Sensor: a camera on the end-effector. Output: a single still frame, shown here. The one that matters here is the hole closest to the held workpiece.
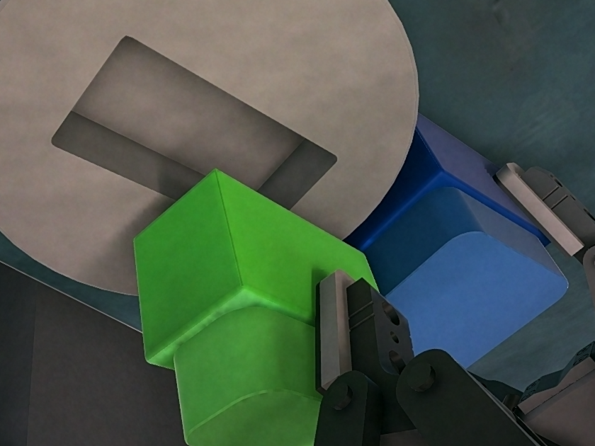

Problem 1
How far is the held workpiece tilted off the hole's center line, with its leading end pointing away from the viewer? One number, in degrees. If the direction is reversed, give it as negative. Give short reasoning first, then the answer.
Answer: If it were straight, the held workpiece would be seen about 47° from end-on
It's seen about 53° from end-on
Its rear end leans 53 - 47 = 6° away from the viewer, so its leading end points toward the viewer
Answer: -6
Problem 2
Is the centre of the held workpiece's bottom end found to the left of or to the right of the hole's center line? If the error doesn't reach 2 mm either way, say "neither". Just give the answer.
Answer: right
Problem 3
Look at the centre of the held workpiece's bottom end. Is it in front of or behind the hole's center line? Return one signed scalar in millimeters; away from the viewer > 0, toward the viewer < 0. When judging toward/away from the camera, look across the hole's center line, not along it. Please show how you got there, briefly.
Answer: Leading end at (257, 246), hole at (204, 151)
Gap along the axis ≈ 5.5 mm
Pushed straight in, it lands at (254, 233)
Its miss has a component of 90.5 px away from the viewer
Scale that way ≈ 2.73 px/mm
Offset = 90.5 / 2.73 = 33.2 mm
Answer: 33.2
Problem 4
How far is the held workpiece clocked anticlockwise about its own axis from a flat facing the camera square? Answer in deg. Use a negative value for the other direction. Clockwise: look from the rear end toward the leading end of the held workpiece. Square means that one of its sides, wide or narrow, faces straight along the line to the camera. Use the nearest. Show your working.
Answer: Across its leading end, its midline runs from (218, 276) to (299, 214)
Square to the camera, that would run from (202, 261) to (313, 231)
So it's rolled about 35° anticlockwise
Answer: 35
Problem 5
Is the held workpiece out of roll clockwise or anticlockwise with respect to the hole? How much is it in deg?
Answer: clockwise, 6°
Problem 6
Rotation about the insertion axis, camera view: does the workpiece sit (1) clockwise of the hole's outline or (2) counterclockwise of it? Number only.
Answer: 1
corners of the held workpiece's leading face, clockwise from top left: (129, 239), (215, 165), (366, 253), (288, 306)
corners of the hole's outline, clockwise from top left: (124, 32), (340, 158), (262, 238), (47, 144)
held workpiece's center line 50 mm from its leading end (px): (300, 409)
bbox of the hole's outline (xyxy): [47, 32, 340, 238]
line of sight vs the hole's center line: 38°
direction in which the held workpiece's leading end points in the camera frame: [-0.23, -0.74, 0.63]
